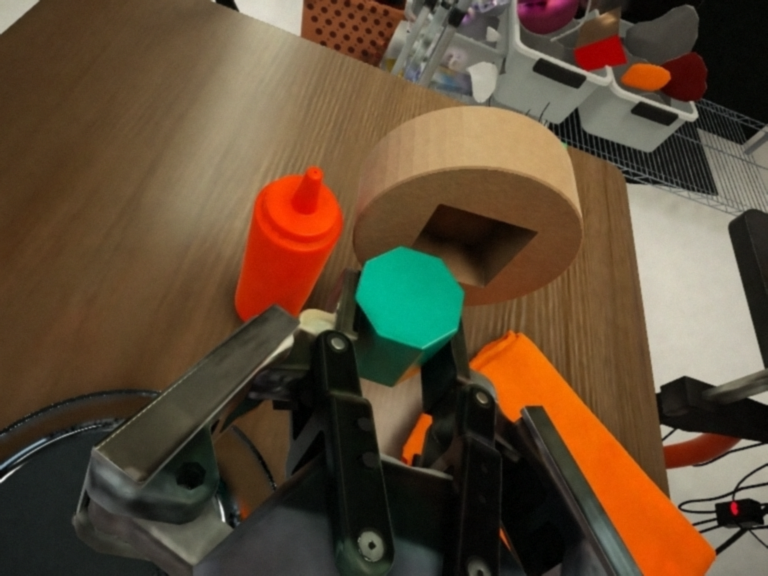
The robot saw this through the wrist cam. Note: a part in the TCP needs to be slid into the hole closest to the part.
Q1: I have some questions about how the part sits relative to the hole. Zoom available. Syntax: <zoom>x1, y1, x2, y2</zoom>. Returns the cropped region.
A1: <zoom>240, 50, 620, 430</zoom>
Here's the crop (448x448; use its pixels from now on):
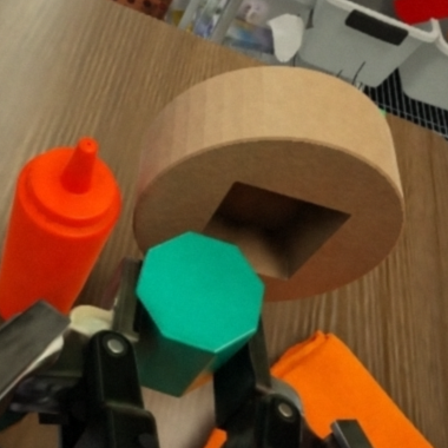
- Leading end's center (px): (195, 269)
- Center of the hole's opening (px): (264, 236)
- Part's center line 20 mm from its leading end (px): (185, 321)
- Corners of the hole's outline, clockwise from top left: (235, 180), (352, 214), (287, 280), (186, 255)
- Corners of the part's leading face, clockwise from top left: (185, 228), (241, 246), (203, 304), (156, 289)
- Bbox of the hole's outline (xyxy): [186, 180, 352, 280]
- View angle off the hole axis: 53°
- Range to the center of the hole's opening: 20.6 cm
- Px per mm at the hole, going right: 2.9
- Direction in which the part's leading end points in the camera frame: [0.19, -0.83, 0.53]
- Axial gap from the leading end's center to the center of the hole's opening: 15.7 mm
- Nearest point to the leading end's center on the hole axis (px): (265, 273)
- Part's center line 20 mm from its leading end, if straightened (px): (192, 322)
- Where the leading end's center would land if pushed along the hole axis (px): (197, 232)
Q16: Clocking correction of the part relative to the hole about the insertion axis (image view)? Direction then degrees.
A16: CW 4 deg
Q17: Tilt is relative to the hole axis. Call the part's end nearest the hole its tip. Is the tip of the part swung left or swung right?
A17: It's swung right.
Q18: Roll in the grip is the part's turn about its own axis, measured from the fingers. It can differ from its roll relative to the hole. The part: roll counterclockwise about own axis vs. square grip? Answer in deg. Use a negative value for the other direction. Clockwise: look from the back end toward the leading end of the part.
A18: 10
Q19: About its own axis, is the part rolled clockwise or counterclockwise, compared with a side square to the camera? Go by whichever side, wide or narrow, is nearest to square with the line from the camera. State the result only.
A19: Clockwise
